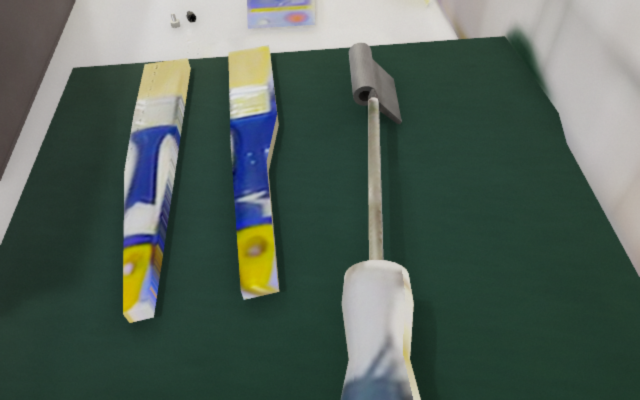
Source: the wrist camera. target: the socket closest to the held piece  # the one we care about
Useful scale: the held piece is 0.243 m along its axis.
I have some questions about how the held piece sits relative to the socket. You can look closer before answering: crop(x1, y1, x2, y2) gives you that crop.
crop(340, 40, 440, 140)
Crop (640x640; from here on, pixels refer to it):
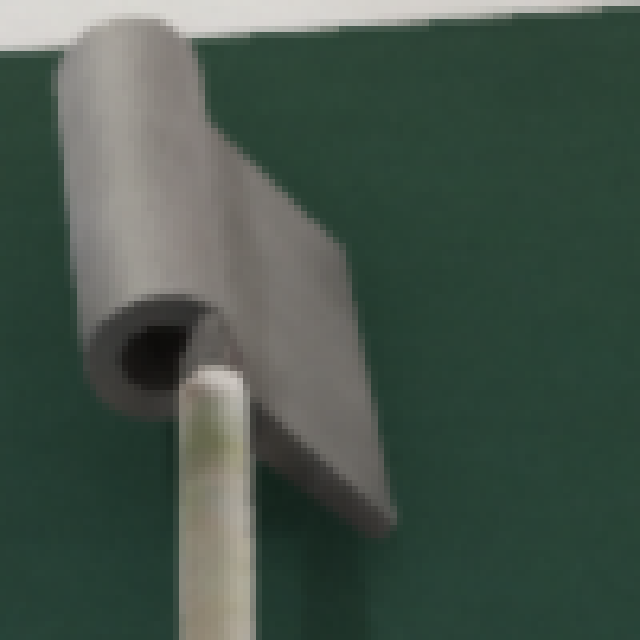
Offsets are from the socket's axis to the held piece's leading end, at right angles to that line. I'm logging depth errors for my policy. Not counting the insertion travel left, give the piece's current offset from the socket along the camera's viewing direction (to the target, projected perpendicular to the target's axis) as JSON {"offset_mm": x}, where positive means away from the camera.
{"offset_mm": -5.4}
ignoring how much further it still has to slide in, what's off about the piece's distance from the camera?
it's too close
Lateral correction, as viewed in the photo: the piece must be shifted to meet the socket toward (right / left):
Left
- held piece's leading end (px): (211, 320)
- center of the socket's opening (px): (162, 358)
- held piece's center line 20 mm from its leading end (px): (217, 472)
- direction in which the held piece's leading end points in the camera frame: [0.05, -0.78, 0.63]
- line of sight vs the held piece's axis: 38°
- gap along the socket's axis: 2.6 mm
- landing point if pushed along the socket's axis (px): (209, 302)
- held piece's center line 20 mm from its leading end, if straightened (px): (233, 470)
